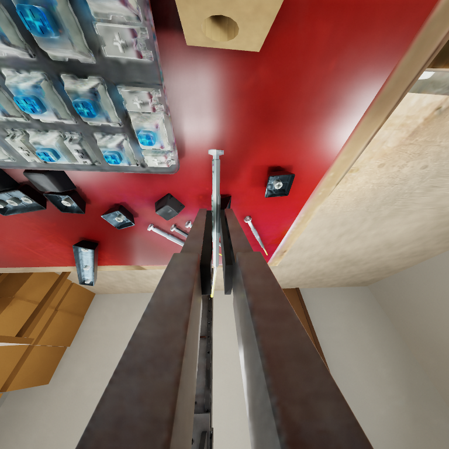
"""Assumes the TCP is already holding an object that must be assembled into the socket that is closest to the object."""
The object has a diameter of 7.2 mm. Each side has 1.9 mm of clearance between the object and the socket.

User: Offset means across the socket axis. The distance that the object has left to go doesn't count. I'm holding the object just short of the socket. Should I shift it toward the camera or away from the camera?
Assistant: I should shift it toward the camera.

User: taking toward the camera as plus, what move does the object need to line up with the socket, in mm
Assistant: +8.9 mm

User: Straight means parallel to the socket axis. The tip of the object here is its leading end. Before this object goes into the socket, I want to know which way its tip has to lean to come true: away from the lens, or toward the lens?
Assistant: Toward the lens

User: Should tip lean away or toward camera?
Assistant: toward

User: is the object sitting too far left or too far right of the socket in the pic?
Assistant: too far left

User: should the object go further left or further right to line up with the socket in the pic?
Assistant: further right

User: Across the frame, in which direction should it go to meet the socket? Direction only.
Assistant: right
